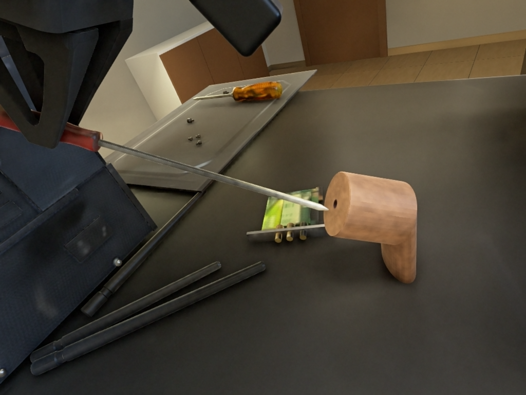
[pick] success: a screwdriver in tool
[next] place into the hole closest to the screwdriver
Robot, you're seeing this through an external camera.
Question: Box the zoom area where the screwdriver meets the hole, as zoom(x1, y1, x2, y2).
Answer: zoom(280, 170, 380, 270)
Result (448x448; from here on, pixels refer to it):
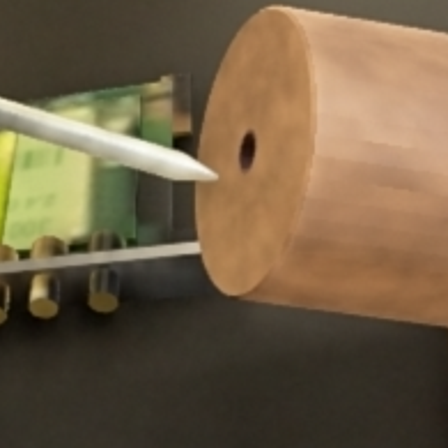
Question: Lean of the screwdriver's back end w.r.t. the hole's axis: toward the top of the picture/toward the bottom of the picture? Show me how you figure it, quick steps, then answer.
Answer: Leading end at (216, 177)
20 mm back along its center line: (86, 138)
If it were straight, that would be at (83, 158)
The difference has a component of 19.6 px toward the top of the picture
At about 7.03 px/mm, that's 19.6 / 7.03 = 2.8 mm
Its back end leans asin(2.8 / 20) = 8° that way, so its leading end points toward the bottom of the picture
Answer: Up
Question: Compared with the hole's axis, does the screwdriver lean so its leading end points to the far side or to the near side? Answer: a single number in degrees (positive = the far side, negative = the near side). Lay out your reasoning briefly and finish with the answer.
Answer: Leading end at (216, 177)
20 mm back along its center line: (86, 138)
If it were straight, that would be at (83, 158)
The difference has a component of 0.8 px to the far side
At about 1.79 px/mm, that's 0.8 / 1.79 = 0.4 mm
Its back end leans asin(0.4 / 20) = 1° that way, so its leading end points to the near side
Answer: -1
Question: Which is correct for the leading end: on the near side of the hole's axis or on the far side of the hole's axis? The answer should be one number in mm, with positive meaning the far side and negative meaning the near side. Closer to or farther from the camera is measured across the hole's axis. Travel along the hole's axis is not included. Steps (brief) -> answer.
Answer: Leading end at (216, 177), hole at (247, 151)
Gap along the axis ≈ 5.6 mm
Pushed straight in, it lands at (253, 182)
Its miss has a component of 10.4 px to the near side
Scale that way ≈ 2.58 px/mm
Offset = 10.4 / 2.58 = 4.0 mm
Answer: -4.0
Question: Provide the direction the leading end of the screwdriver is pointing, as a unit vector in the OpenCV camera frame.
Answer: [0.95, 0.28, 0.11]
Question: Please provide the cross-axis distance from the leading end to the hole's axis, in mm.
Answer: 6.0
